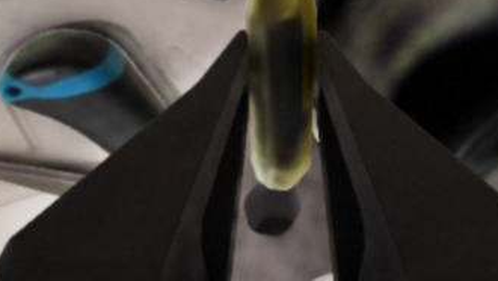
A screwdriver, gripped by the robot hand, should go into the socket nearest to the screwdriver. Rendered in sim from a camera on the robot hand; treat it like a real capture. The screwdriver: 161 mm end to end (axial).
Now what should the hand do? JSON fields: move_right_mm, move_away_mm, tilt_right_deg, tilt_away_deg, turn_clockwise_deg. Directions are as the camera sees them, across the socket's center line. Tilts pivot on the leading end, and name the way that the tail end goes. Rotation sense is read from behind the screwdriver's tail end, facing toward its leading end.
{"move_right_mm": -3.6, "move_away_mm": 10.6, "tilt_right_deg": -1, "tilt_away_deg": -8, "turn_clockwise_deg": 0}
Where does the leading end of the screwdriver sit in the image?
(280, 173)
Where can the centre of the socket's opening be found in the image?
(272, 204)
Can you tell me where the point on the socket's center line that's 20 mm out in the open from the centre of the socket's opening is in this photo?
(270, 177)
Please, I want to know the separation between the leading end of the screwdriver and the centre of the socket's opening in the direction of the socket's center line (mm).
39.8 mm
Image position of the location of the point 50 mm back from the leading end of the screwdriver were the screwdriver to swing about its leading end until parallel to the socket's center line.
(277, 68)
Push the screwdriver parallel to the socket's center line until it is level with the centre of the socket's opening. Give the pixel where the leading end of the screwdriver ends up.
(282, 232)
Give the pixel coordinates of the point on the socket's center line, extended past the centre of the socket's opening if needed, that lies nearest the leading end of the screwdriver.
(269, 145)
